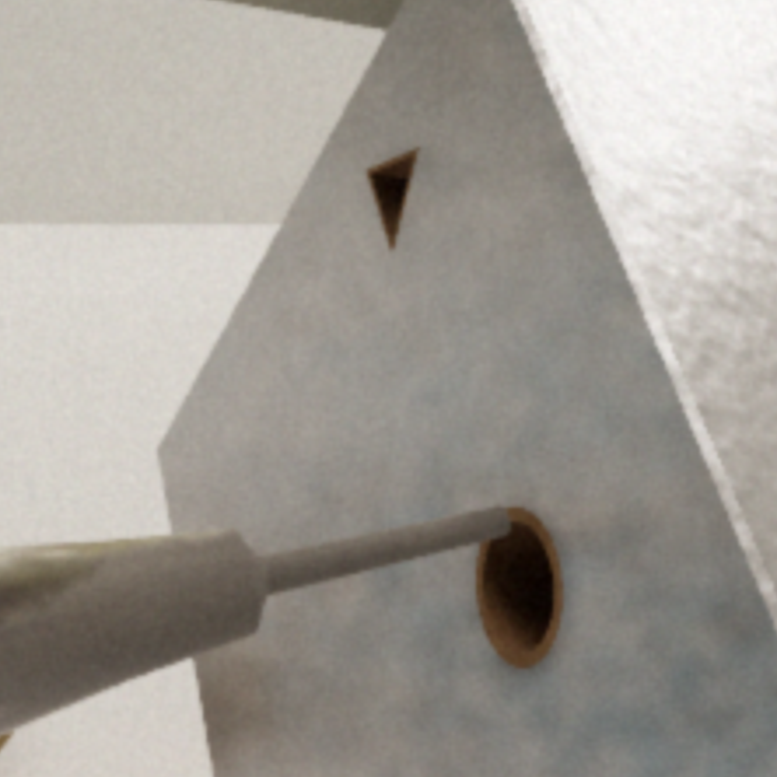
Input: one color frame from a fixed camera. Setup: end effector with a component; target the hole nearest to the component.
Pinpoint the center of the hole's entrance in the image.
(517, 586)

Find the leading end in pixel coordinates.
(502, 520)

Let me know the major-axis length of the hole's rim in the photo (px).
132 px

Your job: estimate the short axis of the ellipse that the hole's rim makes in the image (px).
71 px

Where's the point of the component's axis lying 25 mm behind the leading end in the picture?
(121, 607)

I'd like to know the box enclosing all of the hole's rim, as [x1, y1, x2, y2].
[483, 521, 553, 653]

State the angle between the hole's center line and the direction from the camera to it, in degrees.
57°

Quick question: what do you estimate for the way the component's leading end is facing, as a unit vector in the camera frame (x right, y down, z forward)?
[0.88, -0.13, 0.45]

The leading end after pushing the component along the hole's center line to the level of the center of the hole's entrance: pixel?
(531, 519)

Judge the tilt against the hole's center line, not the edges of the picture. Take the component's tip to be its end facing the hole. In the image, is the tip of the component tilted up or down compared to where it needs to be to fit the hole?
up

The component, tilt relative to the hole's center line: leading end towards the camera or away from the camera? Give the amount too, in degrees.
towards, 5°

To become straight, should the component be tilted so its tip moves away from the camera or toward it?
It should be tilted so its tip moves away from the camera.
